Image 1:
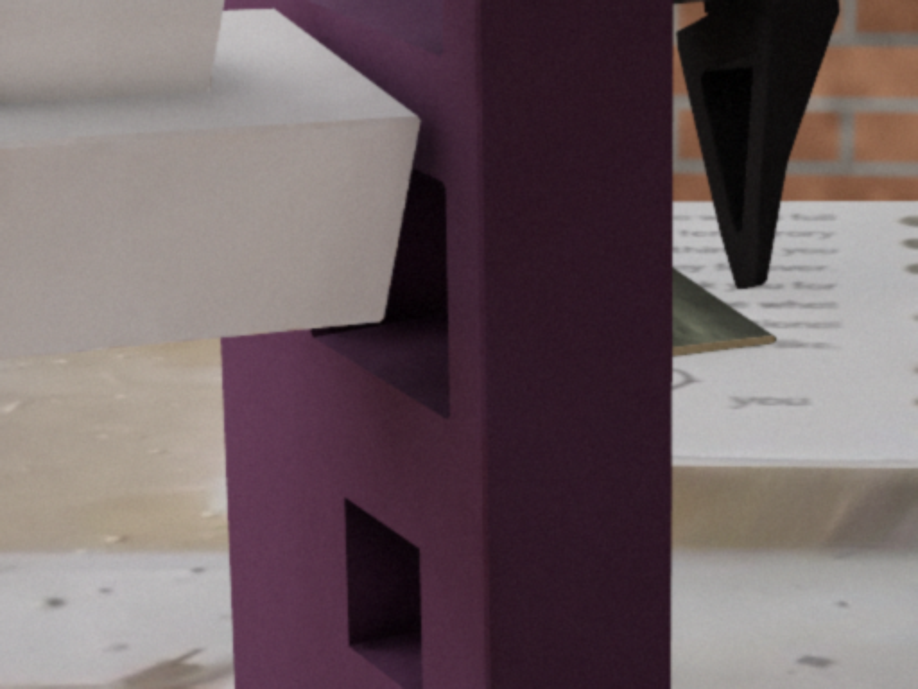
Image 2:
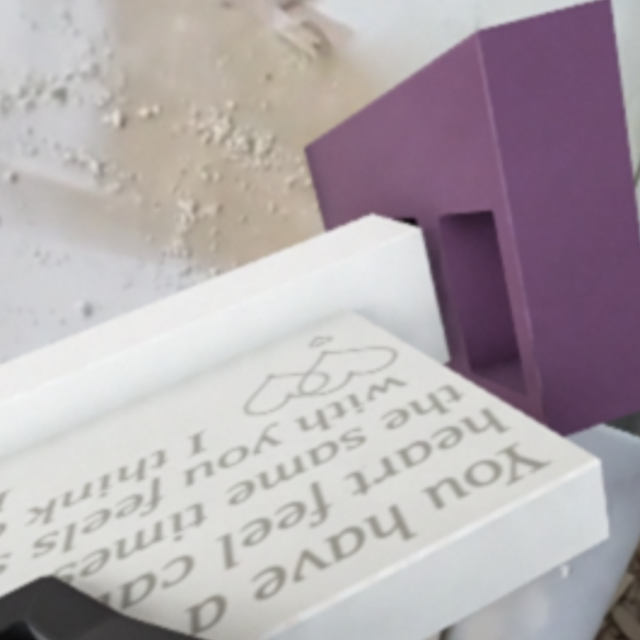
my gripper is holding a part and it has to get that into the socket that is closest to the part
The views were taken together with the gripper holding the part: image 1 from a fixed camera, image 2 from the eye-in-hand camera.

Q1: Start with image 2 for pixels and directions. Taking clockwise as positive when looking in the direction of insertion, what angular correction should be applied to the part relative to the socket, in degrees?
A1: -11°
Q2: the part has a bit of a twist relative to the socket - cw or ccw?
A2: cw
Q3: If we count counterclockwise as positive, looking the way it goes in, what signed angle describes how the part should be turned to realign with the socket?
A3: 11°
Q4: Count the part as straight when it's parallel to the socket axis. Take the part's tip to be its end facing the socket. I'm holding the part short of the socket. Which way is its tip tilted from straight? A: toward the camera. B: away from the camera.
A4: B
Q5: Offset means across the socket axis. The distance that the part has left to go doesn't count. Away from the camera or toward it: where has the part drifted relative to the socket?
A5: Toward it
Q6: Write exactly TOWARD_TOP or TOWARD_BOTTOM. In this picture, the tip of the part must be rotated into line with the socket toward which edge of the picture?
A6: TOWARD_BOTTOM
